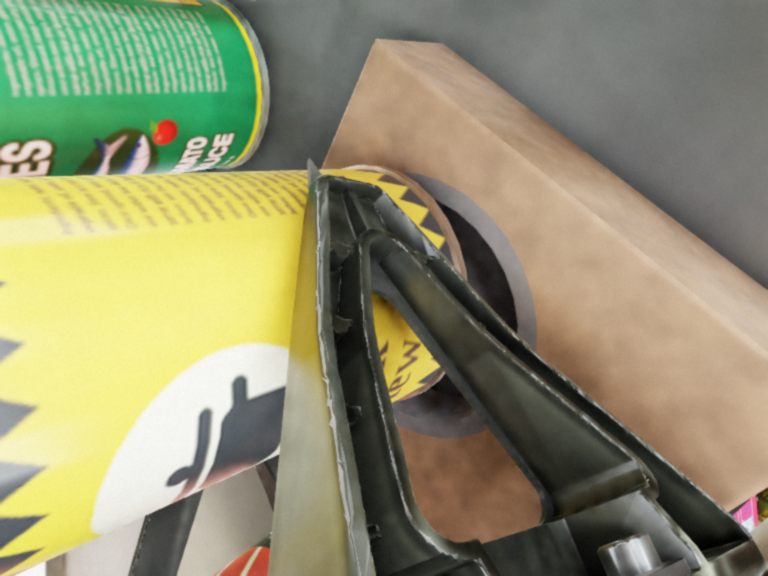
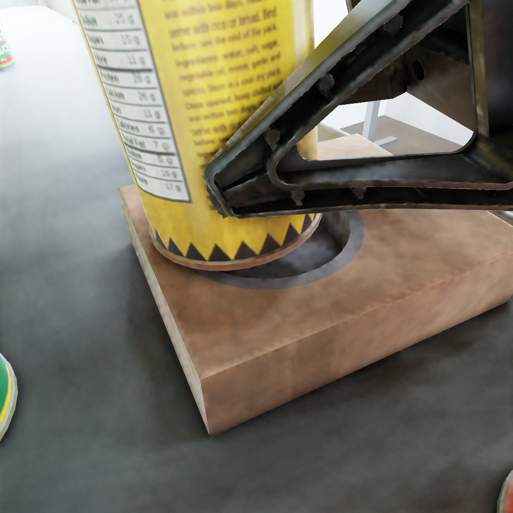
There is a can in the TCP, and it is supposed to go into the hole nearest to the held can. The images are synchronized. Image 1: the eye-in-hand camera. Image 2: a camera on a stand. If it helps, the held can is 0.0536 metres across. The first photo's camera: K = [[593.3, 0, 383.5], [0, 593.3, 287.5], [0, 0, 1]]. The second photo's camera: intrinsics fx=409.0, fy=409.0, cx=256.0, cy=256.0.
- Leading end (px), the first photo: (372,284)
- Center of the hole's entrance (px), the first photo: (408,310)
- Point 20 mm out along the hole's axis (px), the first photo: (351,339)
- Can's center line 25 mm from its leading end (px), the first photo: (286,304)
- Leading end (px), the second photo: (235,214)
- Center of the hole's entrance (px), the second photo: (264,221)
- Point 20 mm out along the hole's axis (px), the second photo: (264,165)
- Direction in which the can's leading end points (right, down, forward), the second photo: [0.12, 0.76, 0.63]
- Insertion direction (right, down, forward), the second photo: [0.01, 0.77, 0.64]
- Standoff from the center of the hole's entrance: 4.5 mm
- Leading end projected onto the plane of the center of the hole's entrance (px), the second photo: (236,226)
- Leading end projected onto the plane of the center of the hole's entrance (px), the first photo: (384,279)
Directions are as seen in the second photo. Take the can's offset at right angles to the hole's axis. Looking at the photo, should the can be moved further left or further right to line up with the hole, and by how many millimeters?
Further right, 9.1 mm
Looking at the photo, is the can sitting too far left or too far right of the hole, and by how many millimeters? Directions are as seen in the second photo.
Too far left, 9.1 mm
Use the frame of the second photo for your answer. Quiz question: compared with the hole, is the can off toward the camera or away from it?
Toward it
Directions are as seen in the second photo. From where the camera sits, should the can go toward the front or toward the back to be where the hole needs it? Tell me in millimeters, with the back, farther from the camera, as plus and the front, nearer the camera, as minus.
+2.3 mm
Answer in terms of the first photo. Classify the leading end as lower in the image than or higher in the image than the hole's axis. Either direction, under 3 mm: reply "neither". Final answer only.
Higher
